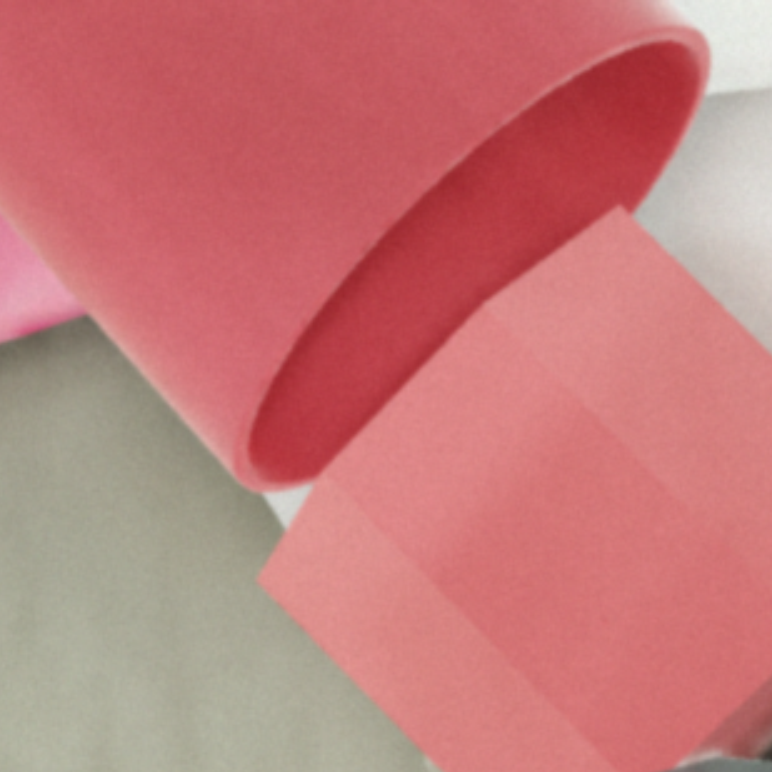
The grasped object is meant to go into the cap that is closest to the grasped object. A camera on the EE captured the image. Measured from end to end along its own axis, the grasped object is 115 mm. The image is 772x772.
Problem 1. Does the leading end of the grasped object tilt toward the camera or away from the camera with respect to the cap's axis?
Toward
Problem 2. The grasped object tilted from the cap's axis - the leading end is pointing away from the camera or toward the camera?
Toward
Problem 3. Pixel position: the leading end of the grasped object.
(454, 400)
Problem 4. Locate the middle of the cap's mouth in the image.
(479, 272)
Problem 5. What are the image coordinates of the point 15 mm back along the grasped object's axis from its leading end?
(655, 602)
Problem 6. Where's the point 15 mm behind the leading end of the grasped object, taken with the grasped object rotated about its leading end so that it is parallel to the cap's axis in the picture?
(649, 606)
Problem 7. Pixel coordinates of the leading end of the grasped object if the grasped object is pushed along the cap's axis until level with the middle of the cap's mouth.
(401, 343)
